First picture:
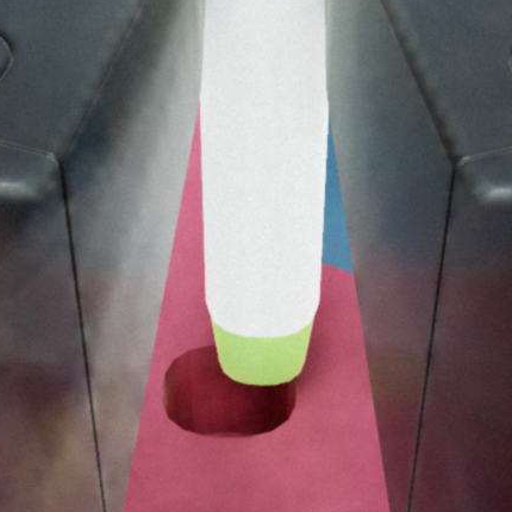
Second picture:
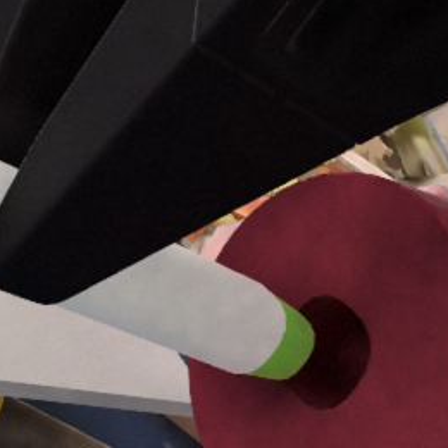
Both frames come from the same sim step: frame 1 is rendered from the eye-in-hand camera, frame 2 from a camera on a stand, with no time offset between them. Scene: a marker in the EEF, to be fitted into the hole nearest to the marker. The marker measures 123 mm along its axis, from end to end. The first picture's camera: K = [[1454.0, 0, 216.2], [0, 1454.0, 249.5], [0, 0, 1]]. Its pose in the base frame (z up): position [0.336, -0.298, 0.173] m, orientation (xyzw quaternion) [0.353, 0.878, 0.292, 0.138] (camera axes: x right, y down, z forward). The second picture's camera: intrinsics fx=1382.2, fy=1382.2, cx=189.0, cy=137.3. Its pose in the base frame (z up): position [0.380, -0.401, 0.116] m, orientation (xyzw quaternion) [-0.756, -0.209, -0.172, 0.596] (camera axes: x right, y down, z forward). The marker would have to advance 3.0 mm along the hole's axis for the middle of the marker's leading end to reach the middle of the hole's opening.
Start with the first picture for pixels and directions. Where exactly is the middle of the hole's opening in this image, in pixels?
(229, 389)
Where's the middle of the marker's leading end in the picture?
(261, 357)
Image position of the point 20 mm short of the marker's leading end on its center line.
(263, 225)
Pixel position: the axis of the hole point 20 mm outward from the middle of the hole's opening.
(227, 240)
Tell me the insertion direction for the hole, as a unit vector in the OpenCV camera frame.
[0.01, 0.79, 0.61]
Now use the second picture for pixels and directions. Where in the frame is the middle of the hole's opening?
(323, 352)
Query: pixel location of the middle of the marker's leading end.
(287, 345)
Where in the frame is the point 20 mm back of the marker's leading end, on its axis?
(201, 308)
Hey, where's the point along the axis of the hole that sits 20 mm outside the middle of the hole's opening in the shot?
(226, 335)
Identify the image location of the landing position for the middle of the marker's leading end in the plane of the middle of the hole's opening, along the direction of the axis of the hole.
(300, 347)
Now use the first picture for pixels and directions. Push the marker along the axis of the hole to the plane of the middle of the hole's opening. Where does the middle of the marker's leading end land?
(261, 377)
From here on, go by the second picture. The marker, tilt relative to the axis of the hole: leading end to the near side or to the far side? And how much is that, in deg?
4° to the far side
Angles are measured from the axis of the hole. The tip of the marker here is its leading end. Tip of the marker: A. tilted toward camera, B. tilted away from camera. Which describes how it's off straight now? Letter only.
B
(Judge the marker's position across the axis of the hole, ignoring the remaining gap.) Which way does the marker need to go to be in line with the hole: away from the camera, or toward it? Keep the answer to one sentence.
It needs to go toward the camera.
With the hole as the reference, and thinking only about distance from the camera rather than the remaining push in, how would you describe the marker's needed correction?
Closer to the camera
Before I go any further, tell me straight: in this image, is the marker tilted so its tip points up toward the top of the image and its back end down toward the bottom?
No
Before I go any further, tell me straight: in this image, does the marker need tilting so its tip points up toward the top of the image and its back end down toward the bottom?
Yes
